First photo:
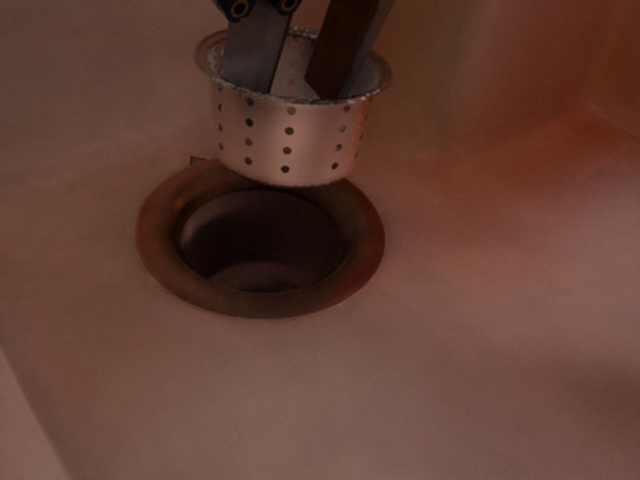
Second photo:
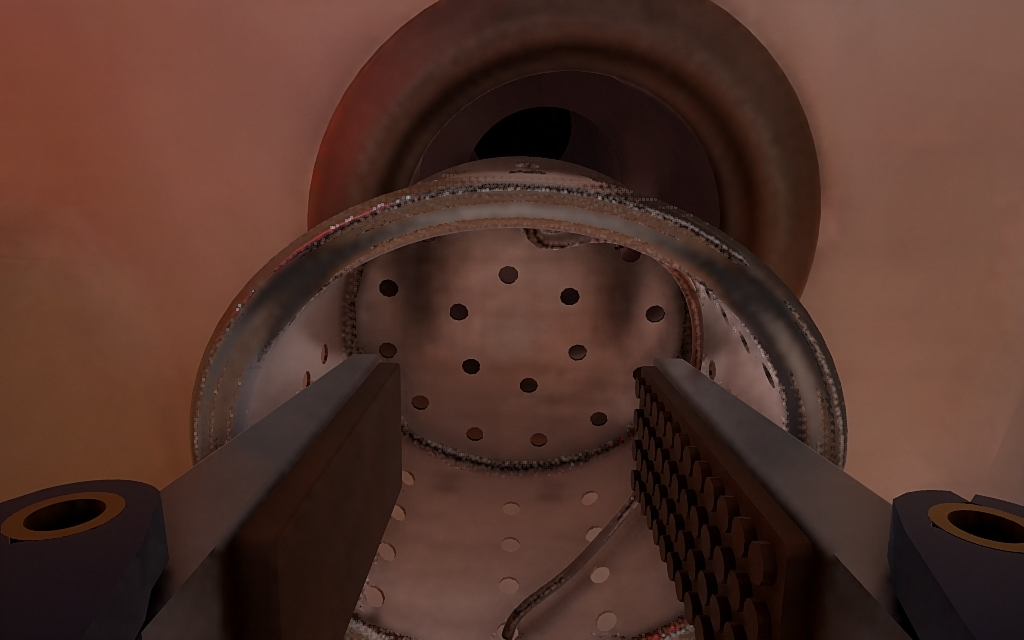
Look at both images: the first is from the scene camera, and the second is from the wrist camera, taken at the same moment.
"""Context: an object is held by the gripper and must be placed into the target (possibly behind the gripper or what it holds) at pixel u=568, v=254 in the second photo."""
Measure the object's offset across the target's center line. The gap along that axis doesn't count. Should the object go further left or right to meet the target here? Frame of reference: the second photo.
right
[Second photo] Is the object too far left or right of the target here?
left
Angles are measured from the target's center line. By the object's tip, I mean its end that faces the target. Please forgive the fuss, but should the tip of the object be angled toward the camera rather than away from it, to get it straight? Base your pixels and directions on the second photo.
No
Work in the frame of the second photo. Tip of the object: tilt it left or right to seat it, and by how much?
Left by 4°
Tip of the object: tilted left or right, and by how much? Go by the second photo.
Right by 4°
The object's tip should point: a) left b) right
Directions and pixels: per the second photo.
a
